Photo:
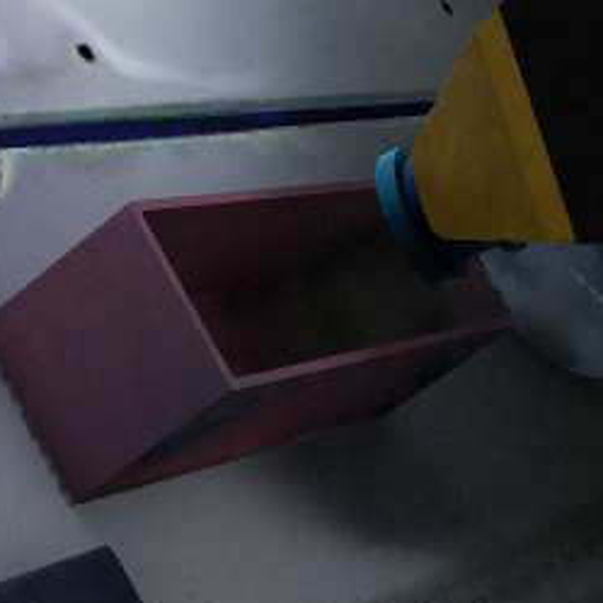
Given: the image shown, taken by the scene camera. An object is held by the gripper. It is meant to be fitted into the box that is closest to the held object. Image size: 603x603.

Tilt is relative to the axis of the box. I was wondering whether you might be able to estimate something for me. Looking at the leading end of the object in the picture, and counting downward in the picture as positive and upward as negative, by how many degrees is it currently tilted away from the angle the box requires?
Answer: -11°
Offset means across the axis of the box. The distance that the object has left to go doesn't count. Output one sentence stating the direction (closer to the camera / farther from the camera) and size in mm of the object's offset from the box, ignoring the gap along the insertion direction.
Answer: The object is 2.0 mm farther from the camera.
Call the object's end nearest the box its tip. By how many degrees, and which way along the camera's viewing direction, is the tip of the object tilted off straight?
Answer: 5° toward the camera
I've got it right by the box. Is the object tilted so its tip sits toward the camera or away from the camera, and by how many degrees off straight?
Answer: Tip toward the camera, 5°
